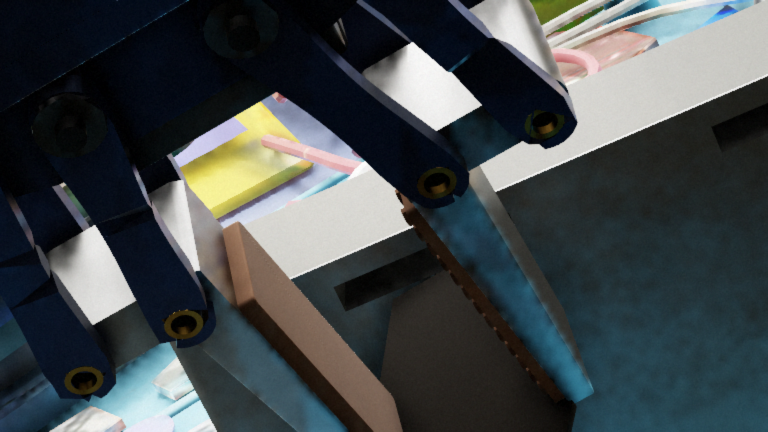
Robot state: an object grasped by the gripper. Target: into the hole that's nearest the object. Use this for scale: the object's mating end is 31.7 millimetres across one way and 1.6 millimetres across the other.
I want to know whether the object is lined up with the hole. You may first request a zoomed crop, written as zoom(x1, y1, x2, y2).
zoom(270, 102, 600, 432)
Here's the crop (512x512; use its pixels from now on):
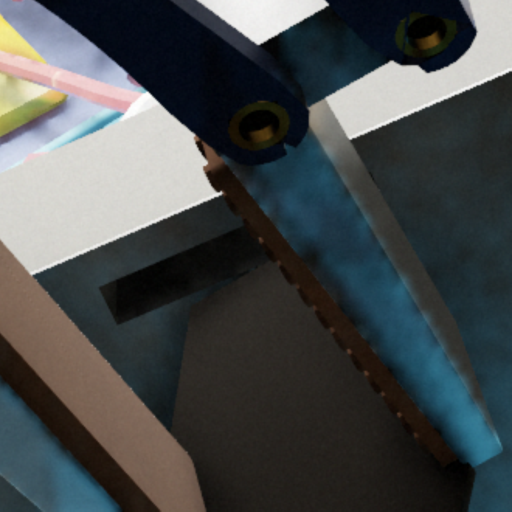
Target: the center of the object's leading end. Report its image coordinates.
(251, 276)
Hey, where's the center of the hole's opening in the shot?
(242, 249)
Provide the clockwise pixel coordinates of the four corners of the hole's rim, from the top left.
(98, 287), (370, 171), (388, 210), (117, 325)
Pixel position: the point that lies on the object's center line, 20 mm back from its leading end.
(289, 392)
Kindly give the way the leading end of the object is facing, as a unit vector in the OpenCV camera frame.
[-0.20, -0.64, 0.74]
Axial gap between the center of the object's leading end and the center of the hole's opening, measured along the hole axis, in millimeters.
4.5 mm
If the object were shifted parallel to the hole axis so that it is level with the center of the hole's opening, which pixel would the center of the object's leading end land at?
(249, 262)
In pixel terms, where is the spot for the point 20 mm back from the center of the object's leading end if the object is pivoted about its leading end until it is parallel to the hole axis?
(259, 345)
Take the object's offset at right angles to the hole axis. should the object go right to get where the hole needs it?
no
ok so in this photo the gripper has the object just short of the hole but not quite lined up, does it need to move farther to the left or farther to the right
farther to the left
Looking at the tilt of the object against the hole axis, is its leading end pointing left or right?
left
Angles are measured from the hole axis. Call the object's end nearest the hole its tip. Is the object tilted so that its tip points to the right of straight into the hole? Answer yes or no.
no
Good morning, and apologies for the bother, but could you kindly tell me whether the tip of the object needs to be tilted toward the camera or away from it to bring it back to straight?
Away
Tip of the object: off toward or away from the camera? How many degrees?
Toward, 21°
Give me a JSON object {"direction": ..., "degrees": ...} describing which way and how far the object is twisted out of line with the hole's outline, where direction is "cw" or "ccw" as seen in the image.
{"direction": "ccw", "degrees": 9}
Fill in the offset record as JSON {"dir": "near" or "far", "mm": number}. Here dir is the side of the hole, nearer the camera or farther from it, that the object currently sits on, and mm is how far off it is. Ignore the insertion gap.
{"dir": "far", "mm": 1.8}
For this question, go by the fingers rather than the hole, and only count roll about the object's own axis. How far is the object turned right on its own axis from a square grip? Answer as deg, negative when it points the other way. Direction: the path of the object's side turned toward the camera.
-1
